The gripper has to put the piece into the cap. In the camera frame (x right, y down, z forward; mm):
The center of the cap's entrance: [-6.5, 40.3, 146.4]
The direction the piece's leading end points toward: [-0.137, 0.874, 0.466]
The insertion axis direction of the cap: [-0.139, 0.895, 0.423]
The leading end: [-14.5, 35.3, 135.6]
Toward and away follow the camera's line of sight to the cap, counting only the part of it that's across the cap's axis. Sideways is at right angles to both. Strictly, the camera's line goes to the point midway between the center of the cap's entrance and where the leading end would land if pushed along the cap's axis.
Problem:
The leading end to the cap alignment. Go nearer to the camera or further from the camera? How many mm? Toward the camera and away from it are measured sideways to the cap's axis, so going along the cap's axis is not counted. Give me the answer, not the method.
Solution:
7.9 mm further

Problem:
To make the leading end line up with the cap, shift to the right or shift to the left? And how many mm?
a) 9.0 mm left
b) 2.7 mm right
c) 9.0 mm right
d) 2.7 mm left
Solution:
c

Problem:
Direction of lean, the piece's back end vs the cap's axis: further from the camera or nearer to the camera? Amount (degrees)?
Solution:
3° nearer
